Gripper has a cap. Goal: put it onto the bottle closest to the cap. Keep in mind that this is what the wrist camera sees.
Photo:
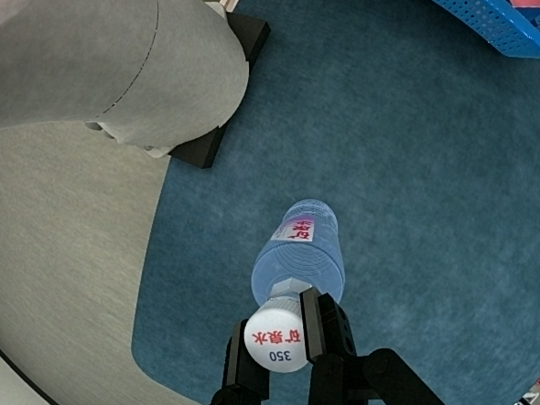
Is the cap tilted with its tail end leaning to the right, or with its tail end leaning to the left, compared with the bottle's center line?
Left
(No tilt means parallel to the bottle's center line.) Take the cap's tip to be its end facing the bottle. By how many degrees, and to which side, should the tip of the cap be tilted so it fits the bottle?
10° to the left
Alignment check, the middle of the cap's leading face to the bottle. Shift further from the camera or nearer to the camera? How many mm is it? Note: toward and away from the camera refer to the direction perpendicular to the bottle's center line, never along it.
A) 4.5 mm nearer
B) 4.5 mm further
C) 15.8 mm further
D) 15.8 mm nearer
A
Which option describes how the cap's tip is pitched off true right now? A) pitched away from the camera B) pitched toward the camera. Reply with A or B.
A
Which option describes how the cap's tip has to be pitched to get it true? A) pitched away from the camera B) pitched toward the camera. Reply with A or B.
B
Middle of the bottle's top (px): [290, 313]
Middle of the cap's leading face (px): [287, 327]
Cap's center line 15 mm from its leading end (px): [278, 341]
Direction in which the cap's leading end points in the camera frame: [0.31, -0.15, 0.94]
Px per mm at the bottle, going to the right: 2.0
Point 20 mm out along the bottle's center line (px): [284, 337]
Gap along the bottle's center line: 5.9 mm
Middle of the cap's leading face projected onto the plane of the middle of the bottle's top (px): [289, 321]
